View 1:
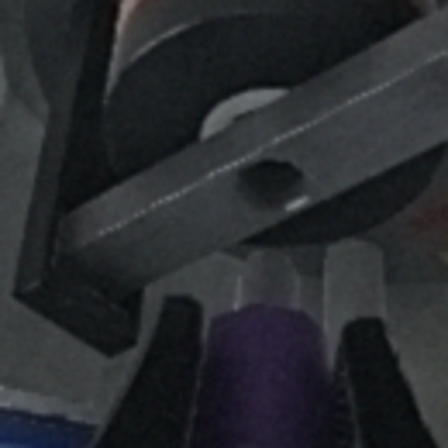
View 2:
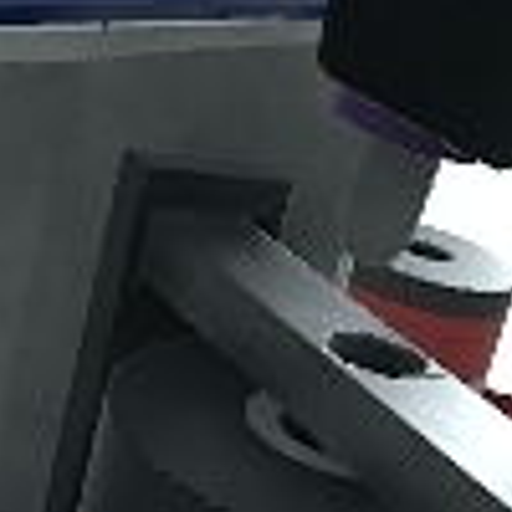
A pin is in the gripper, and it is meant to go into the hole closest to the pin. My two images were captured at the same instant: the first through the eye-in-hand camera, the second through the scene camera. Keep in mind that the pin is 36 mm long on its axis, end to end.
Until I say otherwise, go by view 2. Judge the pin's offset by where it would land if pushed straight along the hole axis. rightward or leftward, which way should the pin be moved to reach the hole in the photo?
rightward

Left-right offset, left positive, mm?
4.3 mm
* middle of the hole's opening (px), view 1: [273, 186]
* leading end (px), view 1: [268, 261]
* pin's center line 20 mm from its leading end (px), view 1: [263, 377]
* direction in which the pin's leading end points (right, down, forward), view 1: [-0.01, -0.70, 0.71]
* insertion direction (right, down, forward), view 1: [-0.01, -0.74, 0.67]
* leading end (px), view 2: [364, 256]
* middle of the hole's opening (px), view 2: [376, 354]
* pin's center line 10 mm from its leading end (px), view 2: [395, 170]
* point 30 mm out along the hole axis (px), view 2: [456, 91]
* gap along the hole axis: 10.3 mm
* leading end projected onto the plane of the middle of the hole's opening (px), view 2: [339, 342]
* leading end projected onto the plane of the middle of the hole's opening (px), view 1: [271, 205]

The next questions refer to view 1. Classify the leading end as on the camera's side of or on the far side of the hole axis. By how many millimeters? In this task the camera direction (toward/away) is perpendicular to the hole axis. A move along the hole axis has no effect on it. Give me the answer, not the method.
4.3 mm to the far side

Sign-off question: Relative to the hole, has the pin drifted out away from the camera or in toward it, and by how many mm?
Out away from the camera, 4.3 mm
